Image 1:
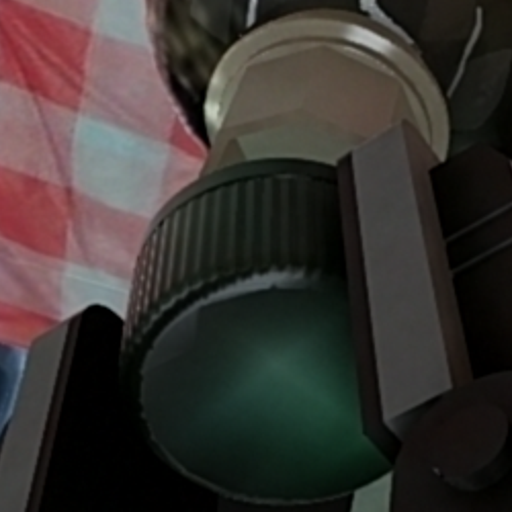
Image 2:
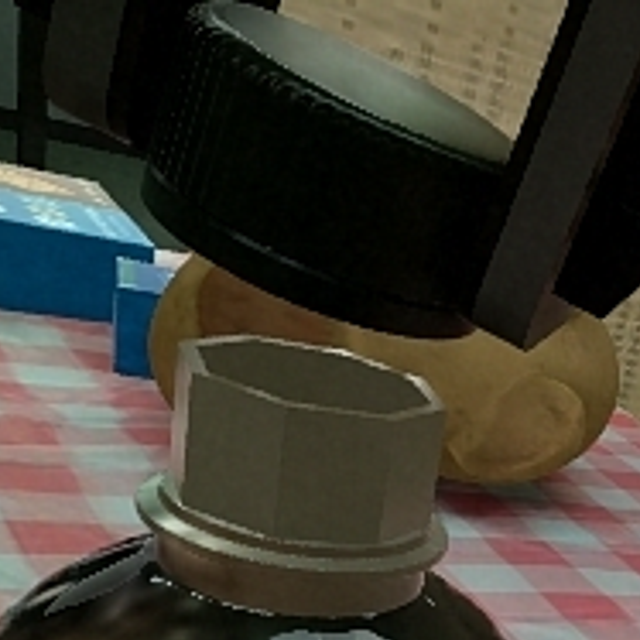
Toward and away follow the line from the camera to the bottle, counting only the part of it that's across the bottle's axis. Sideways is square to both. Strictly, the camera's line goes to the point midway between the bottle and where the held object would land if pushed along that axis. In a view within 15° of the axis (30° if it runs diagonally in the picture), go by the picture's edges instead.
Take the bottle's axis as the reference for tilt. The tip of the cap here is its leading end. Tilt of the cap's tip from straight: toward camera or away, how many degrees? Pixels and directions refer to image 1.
Away, 6°
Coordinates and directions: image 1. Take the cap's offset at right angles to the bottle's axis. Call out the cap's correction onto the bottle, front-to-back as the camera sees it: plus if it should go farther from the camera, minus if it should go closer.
-1.0 mm
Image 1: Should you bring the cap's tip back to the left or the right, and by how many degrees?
The right, 10°
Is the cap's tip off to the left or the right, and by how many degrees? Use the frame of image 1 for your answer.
The left, 10°
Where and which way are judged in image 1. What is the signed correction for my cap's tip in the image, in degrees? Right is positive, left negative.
10°
